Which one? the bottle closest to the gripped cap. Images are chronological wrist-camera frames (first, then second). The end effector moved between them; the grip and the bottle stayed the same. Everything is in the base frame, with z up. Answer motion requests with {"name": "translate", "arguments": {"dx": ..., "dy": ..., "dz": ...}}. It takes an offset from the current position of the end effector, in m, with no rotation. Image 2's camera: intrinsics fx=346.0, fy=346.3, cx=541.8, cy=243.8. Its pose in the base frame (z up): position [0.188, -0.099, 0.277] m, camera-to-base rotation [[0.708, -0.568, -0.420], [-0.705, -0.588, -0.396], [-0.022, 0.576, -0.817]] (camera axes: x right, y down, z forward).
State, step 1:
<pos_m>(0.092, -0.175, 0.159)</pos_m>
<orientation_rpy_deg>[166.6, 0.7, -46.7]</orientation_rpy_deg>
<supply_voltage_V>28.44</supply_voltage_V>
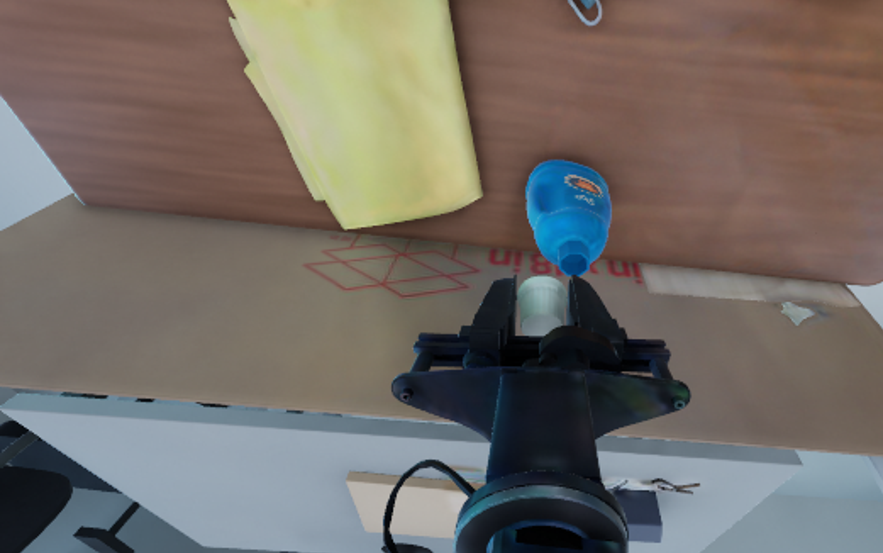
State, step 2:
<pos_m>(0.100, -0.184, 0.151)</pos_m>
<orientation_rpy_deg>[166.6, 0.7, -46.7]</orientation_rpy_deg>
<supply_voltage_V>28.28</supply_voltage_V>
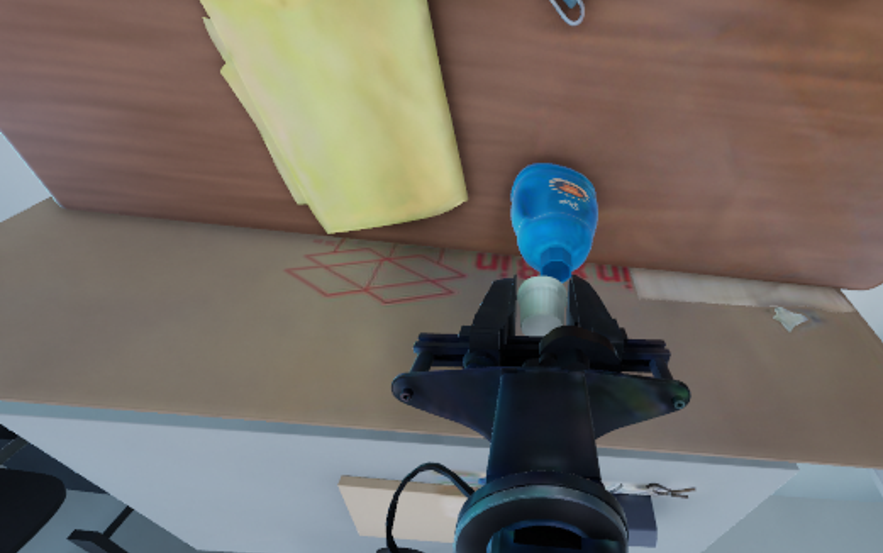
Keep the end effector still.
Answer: {"name": "translate", "arguments": {"dx": 0.000, "dy": 0.000, "dz": 0.000}}

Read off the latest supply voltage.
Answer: 28.28 V
